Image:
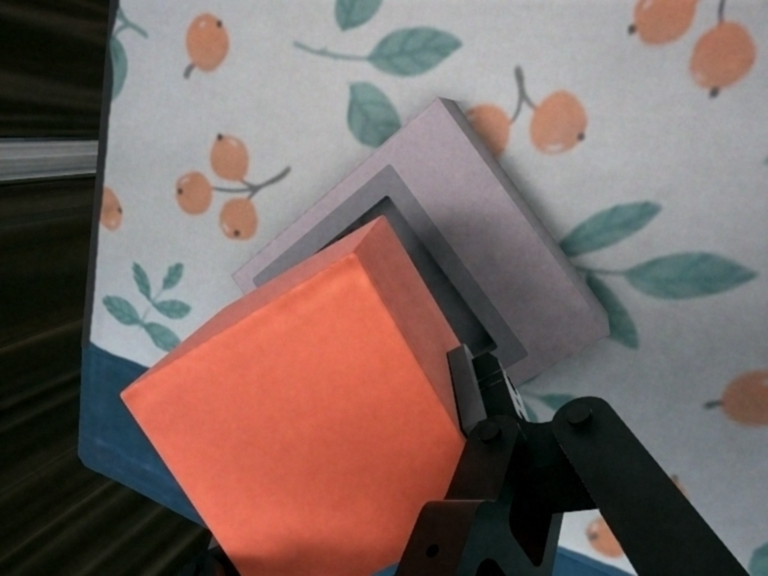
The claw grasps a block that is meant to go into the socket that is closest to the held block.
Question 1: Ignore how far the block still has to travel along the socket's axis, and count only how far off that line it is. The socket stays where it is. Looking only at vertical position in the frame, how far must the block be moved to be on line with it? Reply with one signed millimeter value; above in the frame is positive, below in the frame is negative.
-1.7 mm
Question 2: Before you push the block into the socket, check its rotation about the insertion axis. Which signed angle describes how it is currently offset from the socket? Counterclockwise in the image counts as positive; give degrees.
-8°
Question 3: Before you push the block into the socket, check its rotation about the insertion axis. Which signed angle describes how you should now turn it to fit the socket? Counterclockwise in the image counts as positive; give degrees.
+8°
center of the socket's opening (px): (377, 317)
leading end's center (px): (353, 353)
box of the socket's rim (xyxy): [270, 194, 499, 425]
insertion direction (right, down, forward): [0.33, -0.25, 0.91]
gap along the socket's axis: 44.5 mm
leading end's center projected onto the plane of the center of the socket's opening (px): (393, 315)
